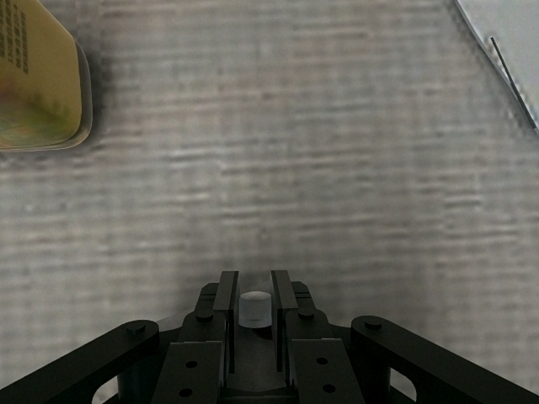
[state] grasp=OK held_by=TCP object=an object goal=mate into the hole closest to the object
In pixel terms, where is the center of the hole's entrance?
(272, 324)
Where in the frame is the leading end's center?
(255, 321)
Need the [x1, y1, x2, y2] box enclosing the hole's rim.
[253, 312, 291, 338]
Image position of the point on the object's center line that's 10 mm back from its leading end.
(255, 296)
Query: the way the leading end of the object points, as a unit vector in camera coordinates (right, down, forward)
[0.00, 1.00, 0.04]
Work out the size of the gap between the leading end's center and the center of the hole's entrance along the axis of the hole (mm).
3.8 mm
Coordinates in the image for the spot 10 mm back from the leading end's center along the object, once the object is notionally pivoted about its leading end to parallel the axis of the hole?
(255, 301)
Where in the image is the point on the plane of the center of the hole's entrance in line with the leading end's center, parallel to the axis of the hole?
(255, 329)
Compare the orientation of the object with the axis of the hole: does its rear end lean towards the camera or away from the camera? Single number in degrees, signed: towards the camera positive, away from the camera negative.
-23
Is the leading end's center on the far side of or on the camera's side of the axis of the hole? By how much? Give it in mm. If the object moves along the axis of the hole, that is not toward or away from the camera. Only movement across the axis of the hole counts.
Camera's side, 2.3 mm
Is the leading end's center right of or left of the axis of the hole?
Left
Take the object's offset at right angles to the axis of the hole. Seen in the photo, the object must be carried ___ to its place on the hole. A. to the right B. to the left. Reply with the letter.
A
